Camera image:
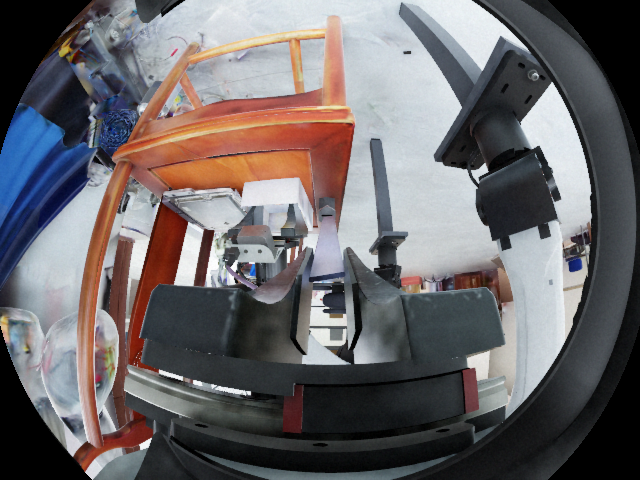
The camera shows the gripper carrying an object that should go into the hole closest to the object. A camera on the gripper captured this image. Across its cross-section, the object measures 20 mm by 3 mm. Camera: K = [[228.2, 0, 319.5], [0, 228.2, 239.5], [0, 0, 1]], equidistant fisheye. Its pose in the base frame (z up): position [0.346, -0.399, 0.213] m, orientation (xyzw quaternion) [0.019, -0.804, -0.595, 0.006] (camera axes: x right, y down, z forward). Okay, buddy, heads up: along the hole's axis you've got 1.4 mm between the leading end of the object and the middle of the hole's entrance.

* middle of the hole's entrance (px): (327, 216)
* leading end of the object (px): (328, 217)
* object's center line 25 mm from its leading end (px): (328, 218)
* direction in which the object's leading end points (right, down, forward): [0.04, -0.21, 0.98]
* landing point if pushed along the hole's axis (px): (328, 217)
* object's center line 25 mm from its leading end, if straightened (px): (328, 219)
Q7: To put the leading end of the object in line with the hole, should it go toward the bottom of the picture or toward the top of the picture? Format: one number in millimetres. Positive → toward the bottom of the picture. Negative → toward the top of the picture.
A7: -2
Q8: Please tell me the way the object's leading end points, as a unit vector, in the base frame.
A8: [-0.07, 0.87, -0.48]
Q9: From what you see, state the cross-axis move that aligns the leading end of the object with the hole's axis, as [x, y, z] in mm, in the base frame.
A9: [2.6, -0.9, -1.7]
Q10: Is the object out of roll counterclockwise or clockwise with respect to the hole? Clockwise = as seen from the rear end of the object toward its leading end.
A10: counterclockwise
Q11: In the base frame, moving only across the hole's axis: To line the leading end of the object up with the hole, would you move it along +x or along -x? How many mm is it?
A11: 3 mm +x
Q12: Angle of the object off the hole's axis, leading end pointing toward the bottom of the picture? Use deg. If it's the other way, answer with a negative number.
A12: 1
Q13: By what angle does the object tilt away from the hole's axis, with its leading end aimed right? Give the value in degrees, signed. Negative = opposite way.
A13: 1
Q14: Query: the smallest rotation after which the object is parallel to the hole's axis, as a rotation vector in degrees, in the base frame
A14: [-1, -1, -1]
